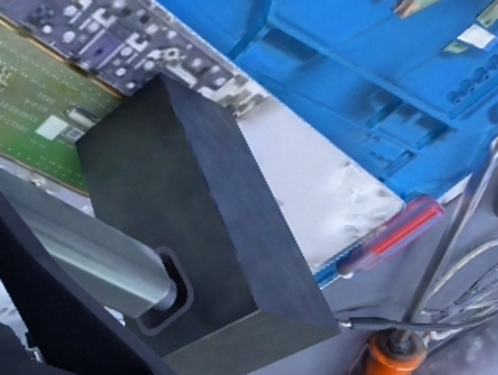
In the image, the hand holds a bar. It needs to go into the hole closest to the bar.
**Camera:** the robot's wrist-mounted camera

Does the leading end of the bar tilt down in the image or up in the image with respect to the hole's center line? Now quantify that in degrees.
Down, 8°
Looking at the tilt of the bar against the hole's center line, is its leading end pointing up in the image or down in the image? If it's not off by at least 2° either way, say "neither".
Down
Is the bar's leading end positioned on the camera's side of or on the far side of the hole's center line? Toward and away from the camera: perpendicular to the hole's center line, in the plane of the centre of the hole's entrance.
Camera's side
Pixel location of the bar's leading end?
(163, 293)
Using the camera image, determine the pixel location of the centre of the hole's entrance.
(156, 290)
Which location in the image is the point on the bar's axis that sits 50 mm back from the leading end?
(40, 233)
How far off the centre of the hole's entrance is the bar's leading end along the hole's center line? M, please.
0.003 m
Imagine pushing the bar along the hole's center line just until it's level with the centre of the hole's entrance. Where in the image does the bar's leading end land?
(169, 295)
